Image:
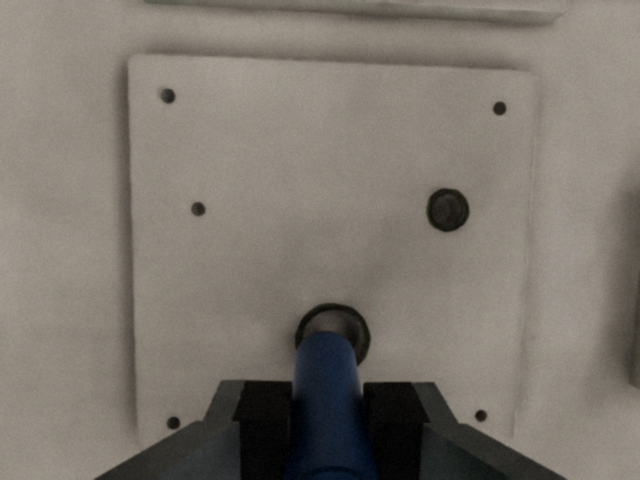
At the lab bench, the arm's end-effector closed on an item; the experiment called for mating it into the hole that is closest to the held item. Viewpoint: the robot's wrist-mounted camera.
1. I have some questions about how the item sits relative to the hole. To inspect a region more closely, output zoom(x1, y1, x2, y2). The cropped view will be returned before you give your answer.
zoom(140, 200, 420, 480)
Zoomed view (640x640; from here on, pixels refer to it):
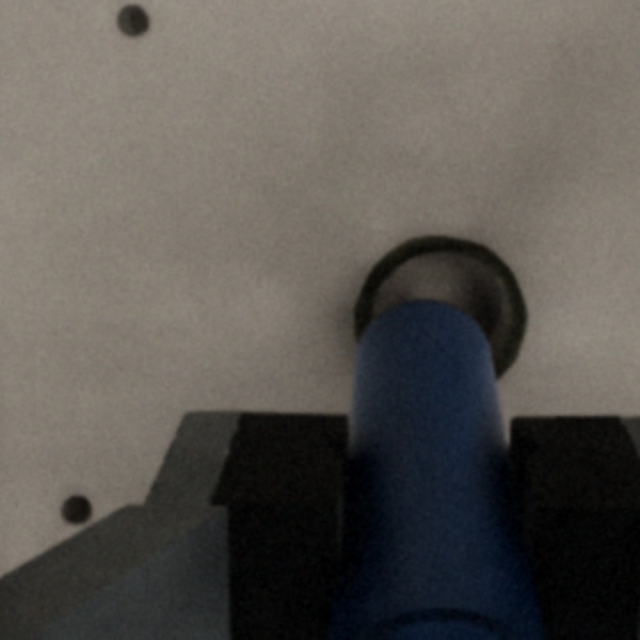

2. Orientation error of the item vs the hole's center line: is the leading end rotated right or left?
right

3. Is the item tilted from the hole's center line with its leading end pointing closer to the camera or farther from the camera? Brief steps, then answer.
If it were straight, the item would be seen about 22° from end-on
It's seen about 28° from end-on
Its rear end leans 28 - 22 = 6° farther from the camera, so its leading end points closer to the camera
=> closer

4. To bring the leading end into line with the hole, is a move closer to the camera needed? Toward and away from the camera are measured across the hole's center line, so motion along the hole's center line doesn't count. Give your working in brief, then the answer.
Leading end at [422, 359], hole at [441, 321]
Gap along the axis ≈ 6.9 mm
Pushed straight in, it lands at [417, 338]
Its miss has a component of 9.6 px farther from the camera
Scale that way ≈ 7.71 px/mm
Offset = 9.6 / 7.71 = 1.2 mm
=> yes

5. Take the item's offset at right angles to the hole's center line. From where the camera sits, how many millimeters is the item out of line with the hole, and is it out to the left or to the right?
3.4 mm, to the left

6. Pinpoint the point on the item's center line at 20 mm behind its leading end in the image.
[427, 460]

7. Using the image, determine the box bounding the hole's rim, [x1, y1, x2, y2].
[371, 252, 511, 390]

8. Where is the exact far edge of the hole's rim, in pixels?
[459, 388]

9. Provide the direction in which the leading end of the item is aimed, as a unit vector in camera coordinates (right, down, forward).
[-0.01, -0.22, 0.98]

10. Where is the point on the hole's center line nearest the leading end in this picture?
[447, 341]
